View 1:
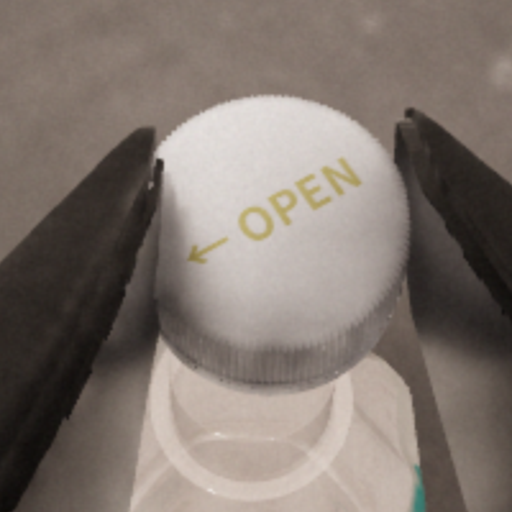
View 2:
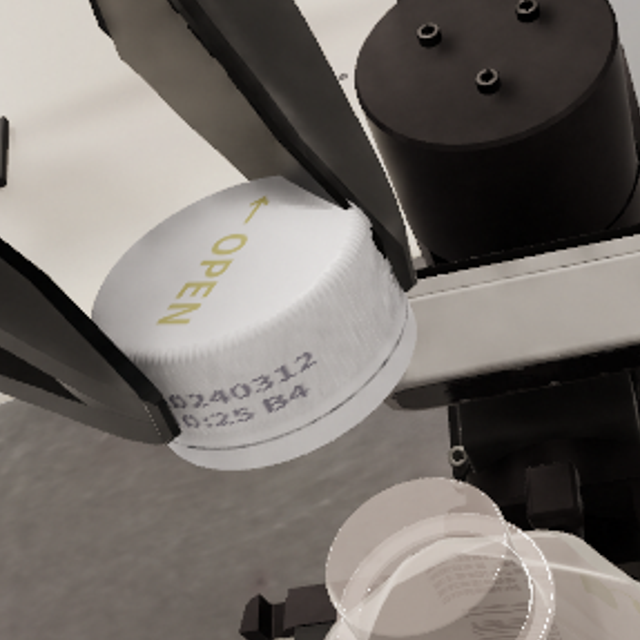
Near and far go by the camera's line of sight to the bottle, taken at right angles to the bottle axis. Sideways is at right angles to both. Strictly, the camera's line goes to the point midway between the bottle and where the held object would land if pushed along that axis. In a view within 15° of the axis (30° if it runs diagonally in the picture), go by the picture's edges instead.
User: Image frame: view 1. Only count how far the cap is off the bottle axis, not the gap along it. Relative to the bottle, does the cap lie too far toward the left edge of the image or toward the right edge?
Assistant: It lies too far toward the right edge.
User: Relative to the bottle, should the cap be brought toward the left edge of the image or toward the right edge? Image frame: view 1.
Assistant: It should be brought toward the left edge.
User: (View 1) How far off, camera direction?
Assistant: 4.2 mm too close to the camera.
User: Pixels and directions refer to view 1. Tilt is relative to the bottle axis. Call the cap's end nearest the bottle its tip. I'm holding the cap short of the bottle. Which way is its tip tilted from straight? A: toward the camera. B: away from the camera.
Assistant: B
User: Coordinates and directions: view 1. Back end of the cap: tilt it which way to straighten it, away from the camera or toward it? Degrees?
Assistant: Away from the camera, 6°
